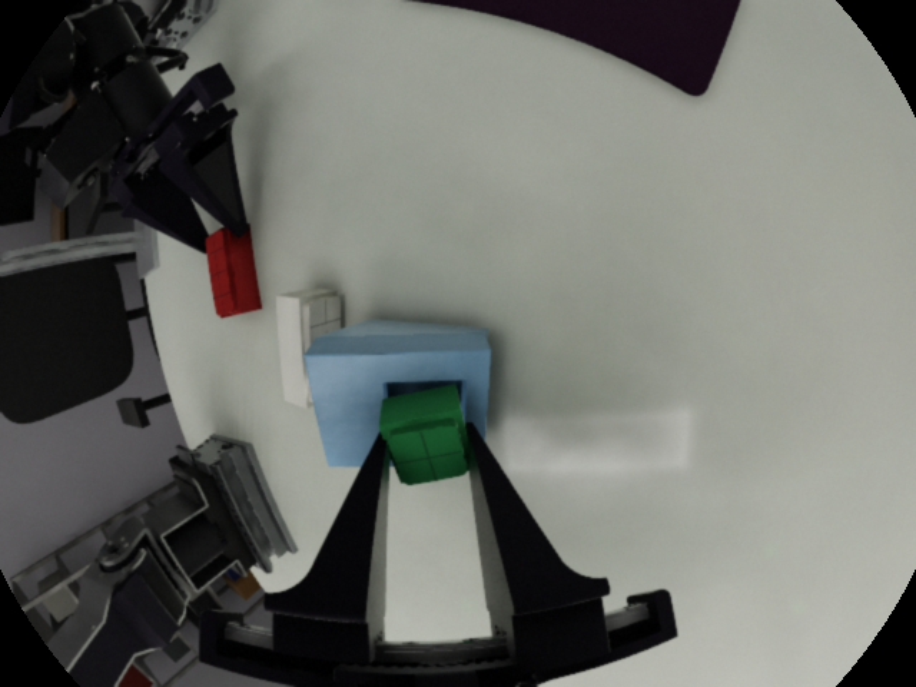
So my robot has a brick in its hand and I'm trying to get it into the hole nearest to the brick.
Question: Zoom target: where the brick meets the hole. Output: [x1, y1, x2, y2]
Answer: [340, 340, 500, 500]
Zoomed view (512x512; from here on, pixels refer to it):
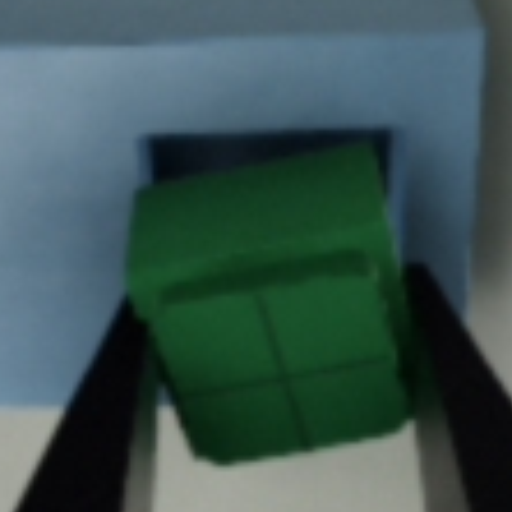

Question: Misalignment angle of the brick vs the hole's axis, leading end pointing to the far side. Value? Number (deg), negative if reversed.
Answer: 0

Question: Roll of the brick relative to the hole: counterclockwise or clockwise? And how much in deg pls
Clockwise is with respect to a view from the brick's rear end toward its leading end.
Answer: Counterclockwise, 11°

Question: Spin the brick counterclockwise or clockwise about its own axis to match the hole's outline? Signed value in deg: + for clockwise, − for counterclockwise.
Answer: 11

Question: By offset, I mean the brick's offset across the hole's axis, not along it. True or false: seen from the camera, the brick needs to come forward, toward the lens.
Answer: True

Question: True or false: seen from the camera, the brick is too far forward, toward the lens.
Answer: False

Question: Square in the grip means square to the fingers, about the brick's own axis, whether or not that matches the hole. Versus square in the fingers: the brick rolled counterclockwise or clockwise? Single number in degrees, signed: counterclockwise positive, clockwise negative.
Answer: 13

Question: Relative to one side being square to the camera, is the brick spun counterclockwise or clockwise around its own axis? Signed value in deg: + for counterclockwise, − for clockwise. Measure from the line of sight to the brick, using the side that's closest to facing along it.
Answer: 11

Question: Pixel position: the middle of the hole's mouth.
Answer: (274, 242)

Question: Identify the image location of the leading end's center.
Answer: (278, 261)

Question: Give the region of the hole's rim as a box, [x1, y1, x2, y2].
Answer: [135, 126, 405, 345]

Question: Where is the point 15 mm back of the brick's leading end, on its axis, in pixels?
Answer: (282, 331)

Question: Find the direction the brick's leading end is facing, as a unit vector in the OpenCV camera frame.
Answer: [-0.10, -0.39, 0.92]

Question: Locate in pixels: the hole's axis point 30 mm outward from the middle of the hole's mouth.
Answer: (283, 391)

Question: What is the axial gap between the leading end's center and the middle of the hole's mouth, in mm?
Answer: 2.0 mm

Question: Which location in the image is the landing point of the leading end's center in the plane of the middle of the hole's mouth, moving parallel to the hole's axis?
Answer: (277, 253)
